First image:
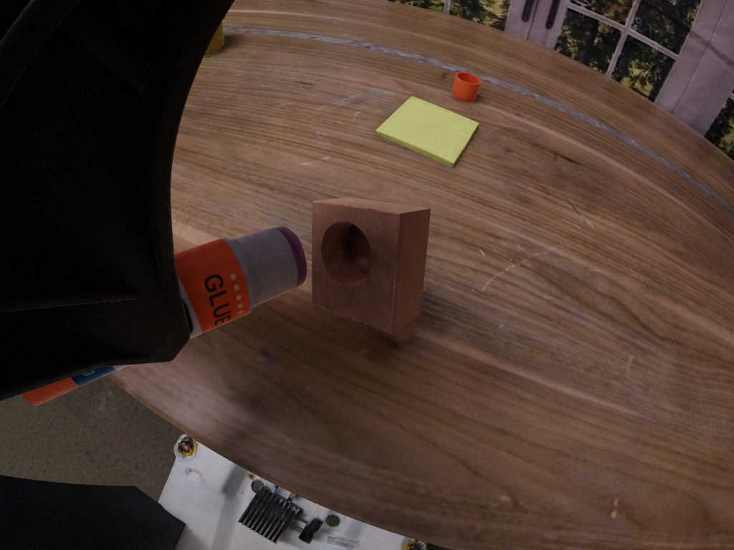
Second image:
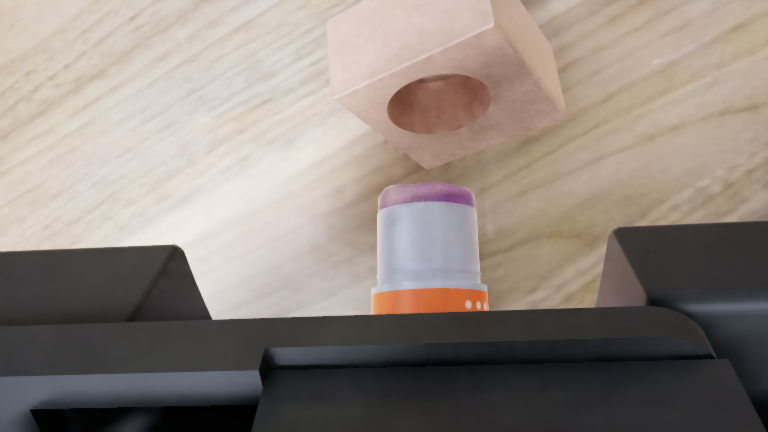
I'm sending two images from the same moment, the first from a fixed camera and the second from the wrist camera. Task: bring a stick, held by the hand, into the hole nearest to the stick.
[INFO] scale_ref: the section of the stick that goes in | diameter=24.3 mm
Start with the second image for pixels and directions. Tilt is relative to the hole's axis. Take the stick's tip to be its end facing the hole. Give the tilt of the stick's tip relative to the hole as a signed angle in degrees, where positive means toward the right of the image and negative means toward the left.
+5°
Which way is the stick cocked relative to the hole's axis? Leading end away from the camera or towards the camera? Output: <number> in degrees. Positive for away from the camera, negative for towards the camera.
-12
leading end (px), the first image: [292, 254]
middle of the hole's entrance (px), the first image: [344, 253]
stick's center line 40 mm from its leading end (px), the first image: [192, 291]
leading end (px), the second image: [425, 190]
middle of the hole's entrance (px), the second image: [439, 105]
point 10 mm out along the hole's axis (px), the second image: [443, 138]
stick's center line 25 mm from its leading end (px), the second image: [428, 292]
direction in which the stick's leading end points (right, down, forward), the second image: [-0.02, -0.98, 0.22]
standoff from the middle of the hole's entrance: 24.4 mm
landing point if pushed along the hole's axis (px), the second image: [415, 107]
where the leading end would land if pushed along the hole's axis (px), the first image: [335, 243]
